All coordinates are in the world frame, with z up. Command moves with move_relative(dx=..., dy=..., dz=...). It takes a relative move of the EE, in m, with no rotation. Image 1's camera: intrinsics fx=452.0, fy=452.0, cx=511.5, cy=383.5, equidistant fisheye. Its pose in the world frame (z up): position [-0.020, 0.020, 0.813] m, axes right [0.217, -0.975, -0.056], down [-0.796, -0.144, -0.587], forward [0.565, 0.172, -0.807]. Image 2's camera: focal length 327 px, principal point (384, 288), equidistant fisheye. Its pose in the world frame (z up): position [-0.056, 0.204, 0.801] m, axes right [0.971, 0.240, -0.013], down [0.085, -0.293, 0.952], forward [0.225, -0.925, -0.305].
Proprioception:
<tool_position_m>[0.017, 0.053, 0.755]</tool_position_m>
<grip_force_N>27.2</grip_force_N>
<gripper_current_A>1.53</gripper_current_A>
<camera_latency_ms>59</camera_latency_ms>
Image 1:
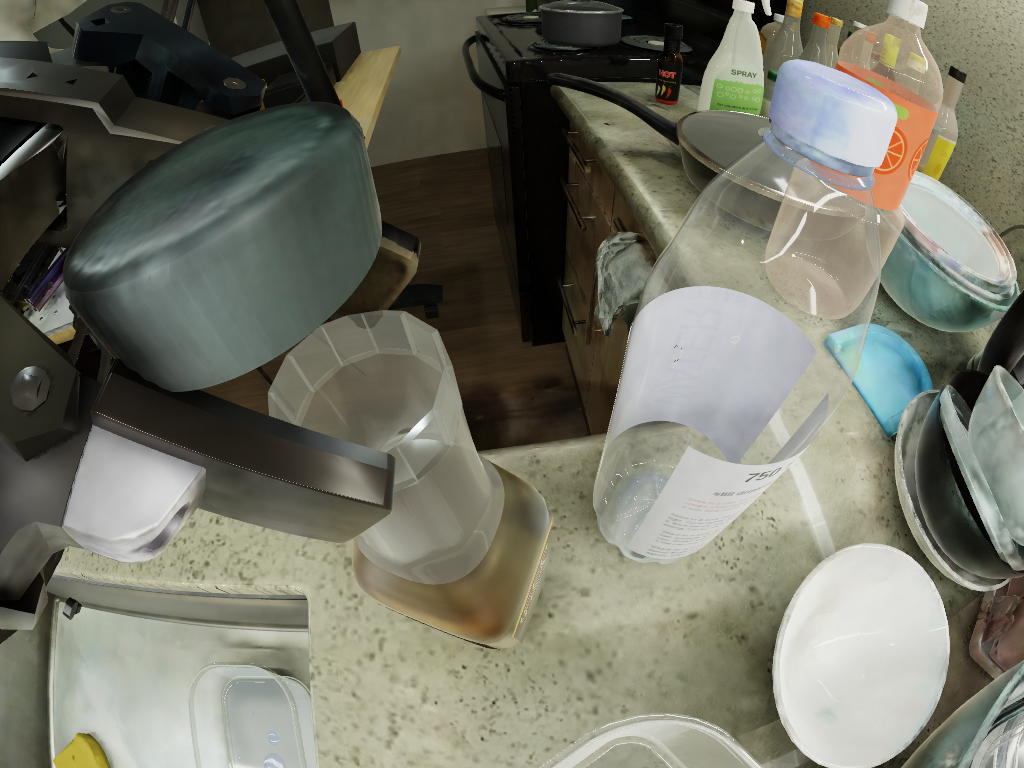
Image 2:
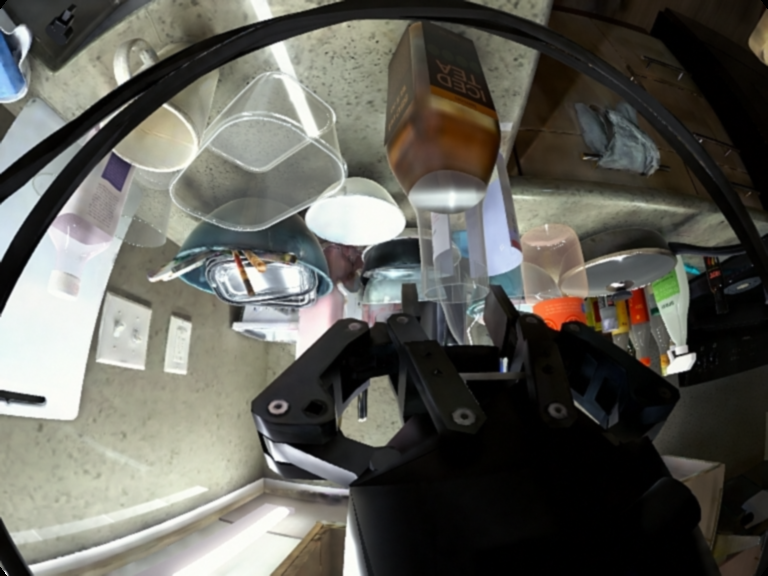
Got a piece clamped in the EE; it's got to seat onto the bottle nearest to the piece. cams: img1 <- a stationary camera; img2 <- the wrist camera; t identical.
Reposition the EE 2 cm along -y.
move_relative(dx=0.000, dy=-0.020, dz=0.000)
